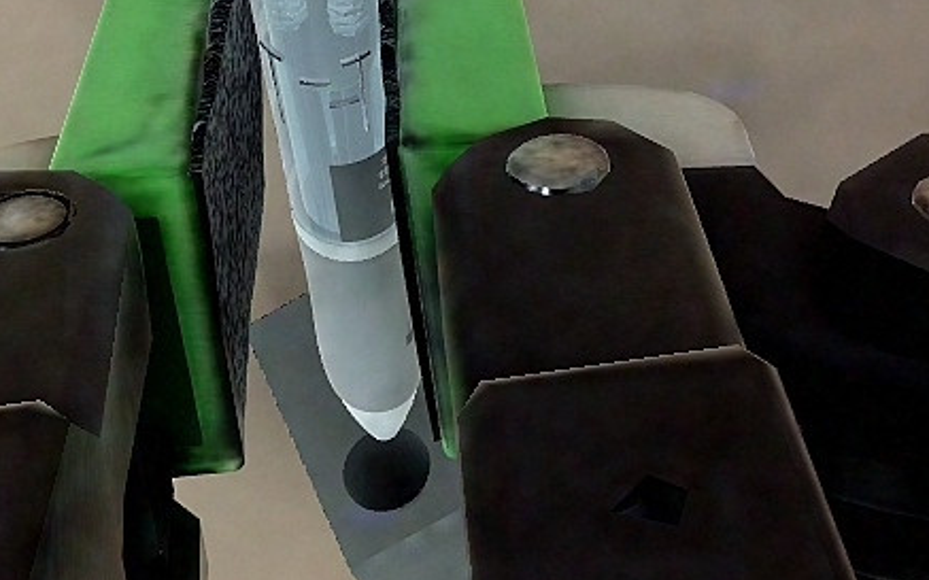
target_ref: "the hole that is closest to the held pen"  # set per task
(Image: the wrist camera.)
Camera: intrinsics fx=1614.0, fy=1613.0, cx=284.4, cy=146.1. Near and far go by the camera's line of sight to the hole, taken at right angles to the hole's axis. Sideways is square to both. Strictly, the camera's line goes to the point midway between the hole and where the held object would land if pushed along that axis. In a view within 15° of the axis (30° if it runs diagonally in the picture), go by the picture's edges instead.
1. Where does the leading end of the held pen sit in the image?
(384,427)

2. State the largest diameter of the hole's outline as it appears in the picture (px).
92 px

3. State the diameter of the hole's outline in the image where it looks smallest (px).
80 px

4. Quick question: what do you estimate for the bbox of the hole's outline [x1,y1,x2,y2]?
[343, 426, 430, 511]

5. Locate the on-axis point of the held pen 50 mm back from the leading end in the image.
(351,211)

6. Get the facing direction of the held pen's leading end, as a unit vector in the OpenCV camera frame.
[0.11, 0.54, 0.84]

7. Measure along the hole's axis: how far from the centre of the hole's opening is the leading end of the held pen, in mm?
13.6 mm

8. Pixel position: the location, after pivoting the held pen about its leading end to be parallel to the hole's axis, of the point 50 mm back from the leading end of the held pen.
(219,190)

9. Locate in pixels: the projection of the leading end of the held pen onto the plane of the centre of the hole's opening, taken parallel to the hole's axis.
(418,476)

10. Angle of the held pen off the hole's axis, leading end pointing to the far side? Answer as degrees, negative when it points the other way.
11

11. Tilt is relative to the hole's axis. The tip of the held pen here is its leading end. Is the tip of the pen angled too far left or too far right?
Too far left

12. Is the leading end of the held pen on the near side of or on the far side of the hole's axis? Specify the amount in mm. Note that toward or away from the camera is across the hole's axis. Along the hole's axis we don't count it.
near side, 3.5 mm

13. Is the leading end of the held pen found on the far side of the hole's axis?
no

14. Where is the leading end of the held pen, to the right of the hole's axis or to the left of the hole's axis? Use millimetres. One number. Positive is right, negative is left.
2.6

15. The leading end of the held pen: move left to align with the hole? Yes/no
yes
